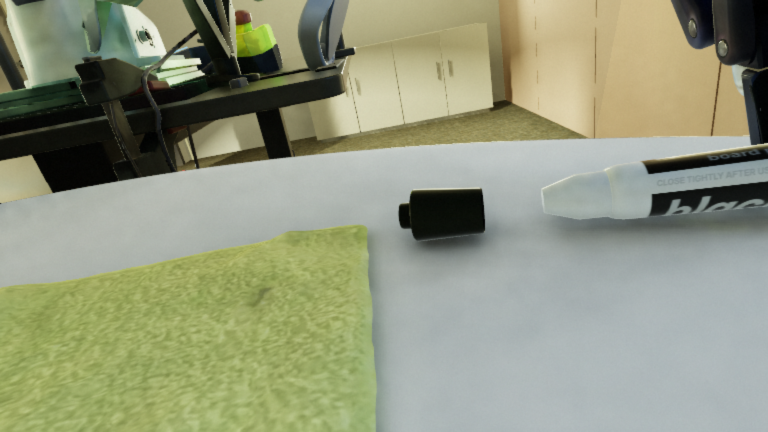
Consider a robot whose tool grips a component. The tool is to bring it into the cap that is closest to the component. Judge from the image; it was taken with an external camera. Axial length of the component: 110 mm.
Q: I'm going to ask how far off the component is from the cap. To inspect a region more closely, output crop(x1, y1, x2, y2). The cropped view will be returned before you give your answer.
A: crop(460, 70, 760, 370)
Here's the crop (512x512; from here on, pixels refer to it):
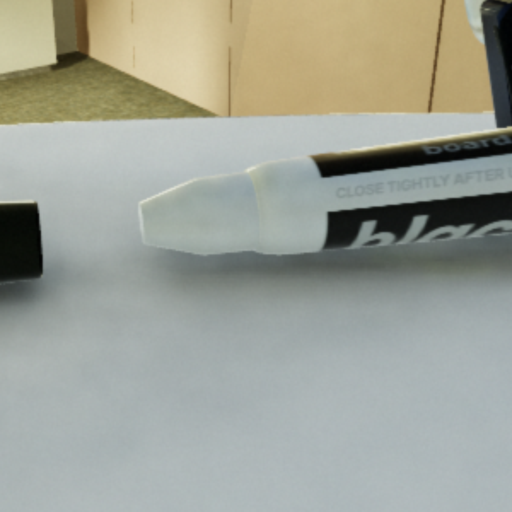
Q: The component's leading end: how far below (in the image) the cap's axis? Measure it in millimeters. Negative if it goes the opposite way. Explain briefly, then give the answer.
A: Leading end at (141,223), cap at (38,239)
Gap along the axis ≈ 19.2 mm
Pushed straight in, it lands at (38,231)
Its miss has a component of 8.6 px up in the image
Scale that way ≈ 5.1 px/mm
Offset = 8.6 / 5.1 = 1.7 mm
Answer: -1.7
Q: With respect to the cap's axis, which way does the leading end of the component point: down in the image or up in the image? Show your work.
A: Leading end at (141,223)
50 mm back along its center line: (452,187)
If it were straight, that would be at (452,200)
The difference has a component of 12.7 px up in the image
At about 5.86 px/mm, that's 12.7 / 5.86 = 2.2 mm
Its back end leans asin(2.2 / 50) = 3° that way, so its leading end points down in the image
Answer: Down
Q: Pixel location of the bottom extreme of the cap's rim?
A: (40,277)
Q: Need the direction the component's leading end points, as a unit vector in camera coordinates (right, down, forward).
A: [-0.95, 0.11, 0.29]
